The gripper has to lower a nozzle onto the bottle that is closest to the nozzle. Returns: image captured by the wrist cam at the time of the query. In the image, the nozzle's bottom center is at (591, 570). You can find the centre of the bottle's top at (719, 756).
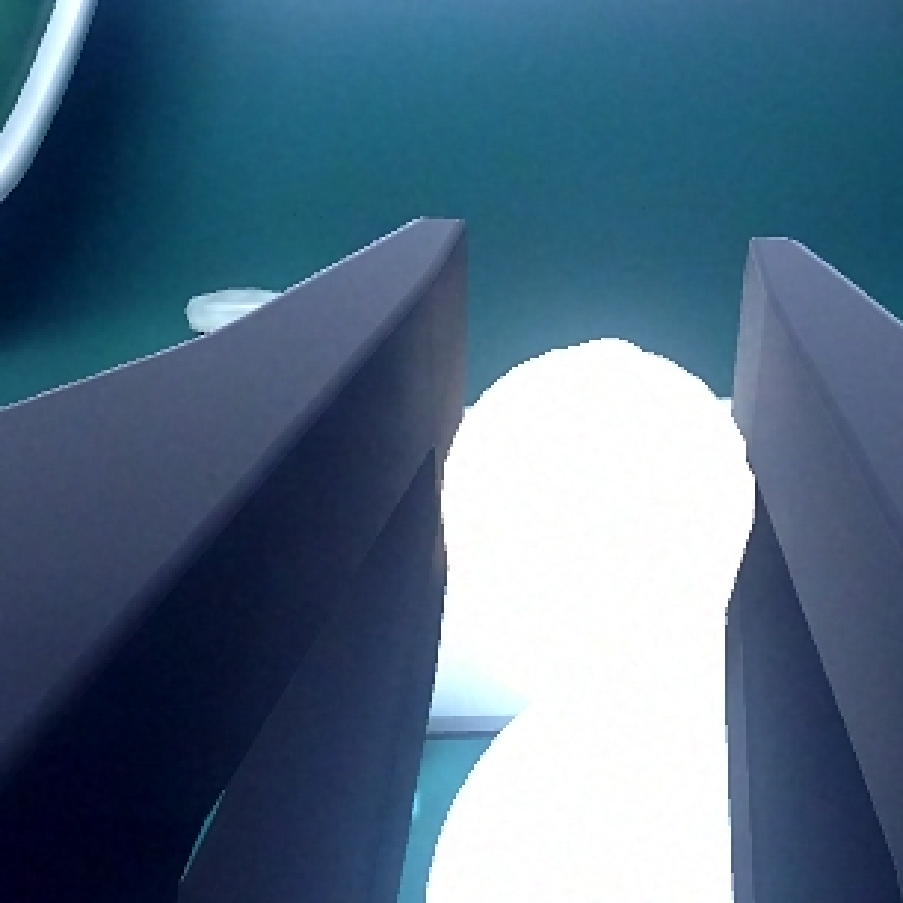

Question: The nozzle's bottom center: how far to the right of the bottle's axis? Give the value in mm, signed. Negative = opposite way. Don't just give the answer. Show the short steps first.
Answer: Bottom at (591, 570), bottle at (719, 756)
Gap along the axis ≈ 18.6 mm
Pushed straight on, it lands at (607, 709)
Its miss has a component of 109.4 px left
Scale that way ≈ 14.86 px/mm
Offset = 109.4 / 14.86 = 7.4 mm
So: -7.4
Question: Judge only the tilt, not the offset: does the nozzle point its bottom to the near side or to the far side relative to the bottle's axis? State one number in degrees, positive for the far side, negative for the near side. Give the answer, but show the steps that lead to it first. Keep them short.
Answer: Bottom at (591, 570)
30 mm back along its center line: (588, 415)
If it were straight, that would be at (557, 256)
The difference has a component of 144.2 px to the near side
At about 16.81 px/mm, that's 144.2 / 16.81 = 8.6 mm
Its back end leans asin(8.6 / 30) = 17° that way, so its bottom points to the far side
So: 17
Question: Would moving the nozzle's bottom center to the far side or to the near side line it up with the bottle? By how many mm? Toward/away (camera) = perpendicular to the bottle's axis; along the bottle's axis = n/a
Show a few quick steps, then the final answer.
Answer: Bottom at (591, 570), bottle at (719, 756)
Gap along the axis ≈ 18.6 mm
Pushed straight on, it lands at (607, 709)
Its miss has a component of 54.0 px to the far side
Scale that way ≈ 13.74 px/mm
Offset = 54.0 / 13.74 = 3.9 mm
So: Near side, 3.9 mm
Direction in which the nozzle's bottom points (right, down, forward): [-0.02, 0.37, 0.93]
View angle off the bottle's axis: 25 deg
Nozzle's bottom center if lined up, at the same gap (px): (718, 620)
